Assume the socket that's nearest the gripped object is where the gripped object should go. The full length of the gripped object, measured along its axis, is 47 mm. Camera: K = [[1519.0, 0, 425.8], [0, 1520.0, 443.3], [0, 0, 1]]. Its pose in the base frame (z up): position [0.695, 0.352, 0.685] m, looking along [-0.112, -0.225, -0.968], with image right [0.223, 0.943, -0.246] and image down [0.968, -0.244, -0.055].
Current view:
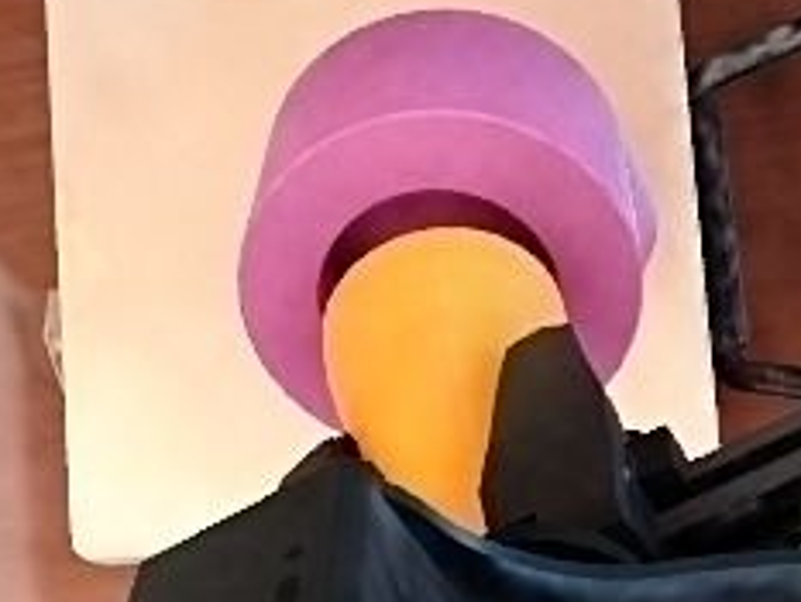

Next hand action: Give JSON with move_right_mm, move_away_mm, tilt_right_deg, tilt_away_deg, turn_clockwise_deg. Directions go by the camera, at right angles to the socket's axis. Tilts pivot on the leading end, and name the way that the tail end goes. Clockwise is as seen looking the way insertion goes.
{"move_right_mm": -0.7, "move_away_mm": 0.0, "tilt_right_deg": -8, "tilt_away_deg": -7, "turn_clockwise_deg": 0}

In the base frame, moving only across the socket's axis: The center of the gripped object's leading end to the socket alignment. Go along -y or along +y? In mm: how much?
-y, 0.7 mm

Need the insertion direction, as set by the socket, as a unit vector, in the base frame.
[-0.67, 0.00, -0.74]

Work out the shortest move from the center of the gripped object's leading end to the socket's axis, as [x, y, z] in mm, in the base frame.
[-0.2, -0.7, 0.2]

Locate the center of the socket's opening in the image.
x=439, y=299

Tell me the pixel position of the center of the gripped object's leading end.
x=443, y=322

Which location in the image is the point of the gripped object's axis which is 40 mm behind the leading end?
x=478, y=516

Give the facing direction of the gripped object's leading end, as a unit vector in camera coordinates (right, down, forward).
[-0.11, -0.70, 0.71]

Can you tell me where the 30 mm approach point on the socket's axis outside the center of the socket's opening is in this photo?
x=434, y=414

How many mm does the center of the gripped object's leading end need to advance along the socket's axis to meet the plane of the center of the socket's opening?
6.3 mm

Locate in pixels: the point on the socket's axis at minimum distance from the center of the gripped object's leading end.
x=438, y=321

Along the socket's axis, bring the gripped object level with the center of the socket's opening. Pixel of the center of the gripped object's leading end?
x=444, y=300

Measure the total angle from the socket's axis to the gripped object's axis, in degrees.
11 deg

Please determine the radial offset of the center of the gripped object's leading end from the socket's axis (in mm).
0.7 mm
